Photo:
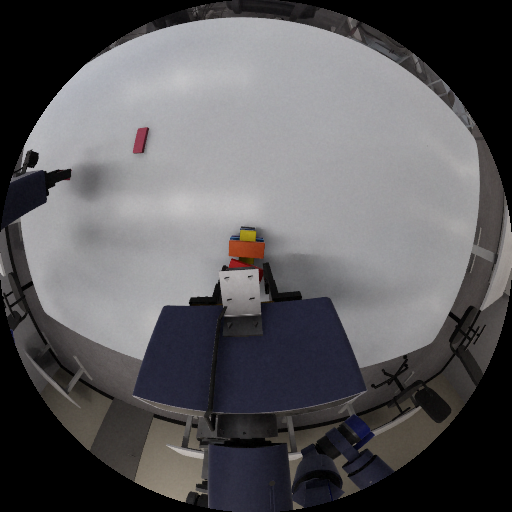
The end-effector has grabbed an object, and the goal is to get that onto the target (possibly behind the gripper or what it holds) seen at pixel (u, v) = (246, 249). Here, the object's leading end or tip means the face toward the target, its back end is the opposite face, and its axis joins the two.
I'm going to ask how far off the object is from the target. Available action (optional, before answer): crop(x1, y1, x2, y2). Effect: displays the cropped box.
crop(200, 210, 300, 310)
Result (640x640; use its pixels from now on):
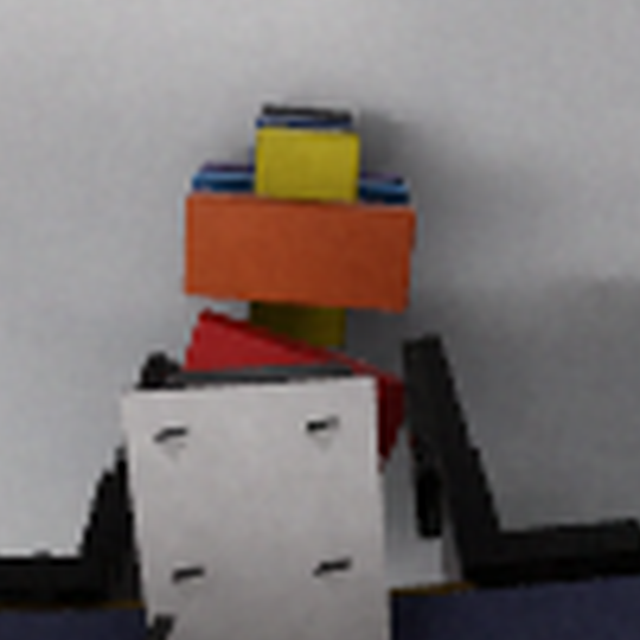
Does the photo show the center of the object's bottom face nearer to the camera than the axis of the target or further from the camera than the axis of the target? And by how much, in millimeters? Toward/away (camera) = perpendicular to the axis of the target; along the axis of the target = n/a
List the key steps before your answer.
Leading end at [292, 387], target at [297, 255]
Gap along the axis ≈ 1.7 mm
Pushed straight on, it lands at [293, 384]
Its miss has a component of 128.7 px further from the camera
Scale that way ≈ 4.94 px/mm
Offset = 128.7 / 4.94 = 26.1 mm
So: Further, 26.1 mm
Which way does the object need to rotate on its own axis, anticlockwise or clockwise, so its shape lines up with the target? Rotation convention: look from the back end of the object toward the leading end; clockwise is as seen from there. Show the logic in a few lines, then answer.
Across its leading end, its midline runs from [187, 352] to [396, 422]
Matched to the target, that would run from [182, 379] to [403, 395]
So it's rolled about 15° clockwise
So: Anticlockwise
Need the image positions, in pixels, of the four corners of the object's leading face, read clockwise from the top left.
[202, 306], [414, 378], [379, 465], [172, 397]
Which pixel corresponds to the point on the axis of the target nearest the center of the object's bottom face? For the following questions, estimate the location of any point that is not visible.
[297, 258]
